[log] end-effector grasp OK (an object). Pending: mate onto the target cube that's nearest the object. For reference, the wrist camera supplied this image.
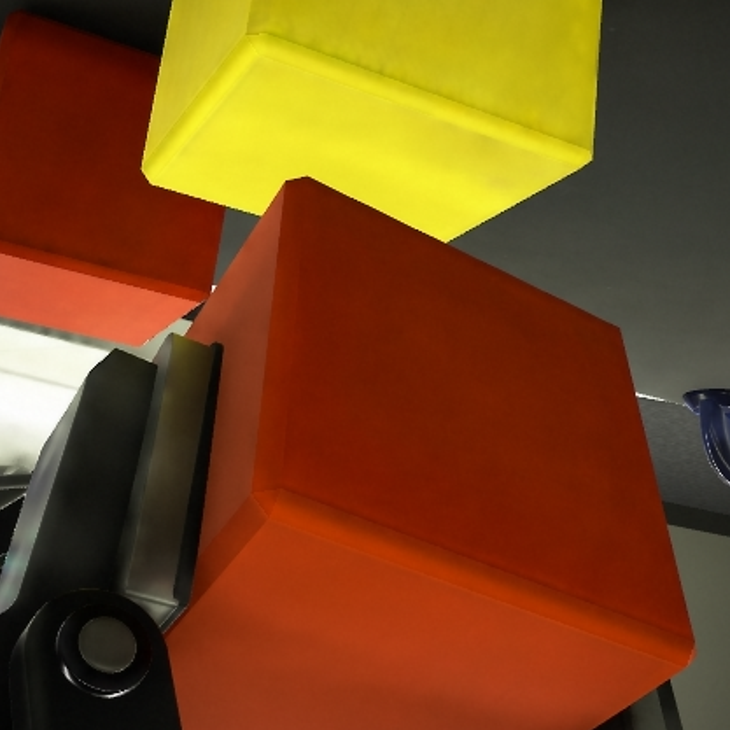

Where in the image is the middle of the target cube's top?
[351, 177]

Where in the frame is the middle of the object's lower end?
[369, 369]

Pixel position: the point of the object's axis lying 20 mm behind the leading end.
[368, 483]

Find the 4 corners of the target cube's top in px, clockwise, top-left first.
[253, 47], [594, 169], [417, 263], [139, 184]

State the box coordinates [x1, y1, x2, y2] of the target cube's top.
[139, 47, 594, 263]

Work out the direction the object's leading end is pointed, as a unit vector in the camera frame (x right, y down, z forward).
[0.00, -0.68, 0.73]

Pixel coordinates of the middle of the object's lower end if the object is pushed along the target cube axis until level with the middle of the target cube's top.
[390, 187]

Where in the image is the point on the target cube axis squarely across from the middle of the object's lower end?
[328, 360]

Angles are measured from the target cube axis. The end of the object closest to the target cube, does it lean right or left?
It leans left.

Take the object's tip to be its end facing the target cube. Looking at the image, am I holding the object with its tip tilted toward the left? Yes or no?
Yes

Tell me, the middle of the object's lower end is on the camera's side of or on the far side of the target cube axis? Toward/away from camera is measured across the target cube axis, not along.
far side

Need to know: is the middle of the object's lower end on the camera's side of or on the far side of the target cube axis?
far side

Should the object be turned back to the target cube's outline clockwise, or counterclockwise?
counterclockwise

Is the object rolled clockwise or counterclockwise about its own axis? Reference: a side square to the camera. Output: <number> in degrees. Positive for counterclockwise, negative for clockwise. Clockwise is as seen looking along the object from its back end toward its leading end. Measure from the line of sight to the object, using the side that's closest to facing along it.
-30

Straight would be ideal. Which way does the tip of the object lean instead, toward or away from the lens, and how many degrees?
Away from the lens, 31°

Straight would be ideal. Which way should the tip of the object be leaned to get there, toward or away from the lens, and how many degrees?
Toward the lens, 31°
